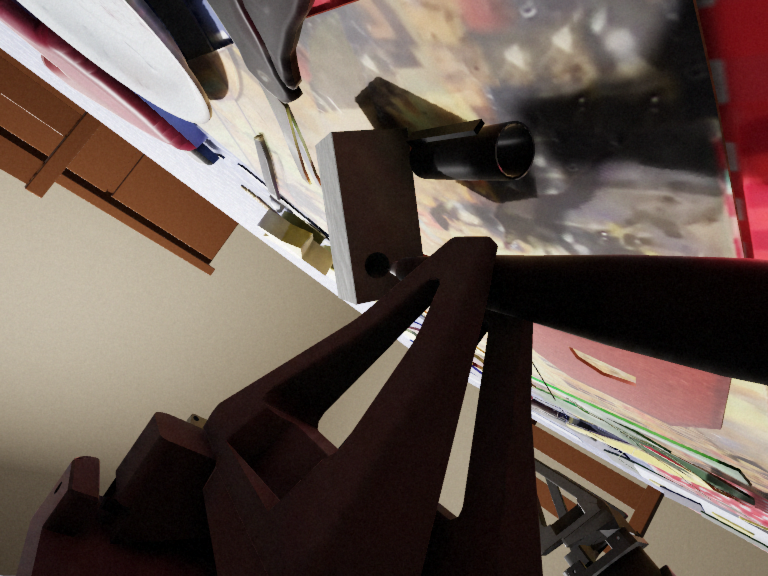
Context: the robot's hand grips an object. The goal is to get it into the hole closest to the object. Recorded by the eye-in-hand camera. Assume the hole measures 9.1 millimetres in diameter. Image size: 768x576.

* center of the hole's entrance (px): (377, 265)
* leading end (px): (387, 266)
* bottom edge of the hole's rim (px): (375, 278)
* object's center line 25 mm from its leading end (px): (429, 272)
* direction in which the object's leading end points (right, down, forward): [-0.49, -0.11, 0.87]
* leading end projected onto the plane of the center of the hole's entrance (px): (385, 266)
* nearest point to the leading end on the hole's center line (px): (379, 265)

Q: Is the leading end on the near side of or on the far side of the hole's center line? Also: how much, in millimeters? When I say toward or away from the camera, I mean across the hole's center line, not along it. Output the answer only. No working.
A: far side, 3.0 mm

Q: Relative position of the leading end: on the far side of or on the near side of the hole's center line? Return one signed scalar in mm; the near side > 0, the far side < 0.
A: -3.0

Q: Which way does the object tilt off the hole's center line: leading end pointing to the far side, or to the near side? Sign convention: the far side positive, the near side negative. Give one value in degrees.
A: -7

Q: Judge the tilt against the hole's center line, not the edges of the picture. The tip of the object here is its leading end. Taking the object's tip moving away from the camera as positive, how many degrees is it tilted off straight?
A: -7°

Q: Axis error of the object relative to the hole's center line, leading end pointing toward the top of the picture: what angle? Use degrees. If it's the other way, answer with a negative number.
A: 1

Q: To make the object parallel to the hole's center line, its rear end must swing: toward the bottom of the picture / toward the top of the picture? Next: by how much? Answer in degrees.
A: up, 1°
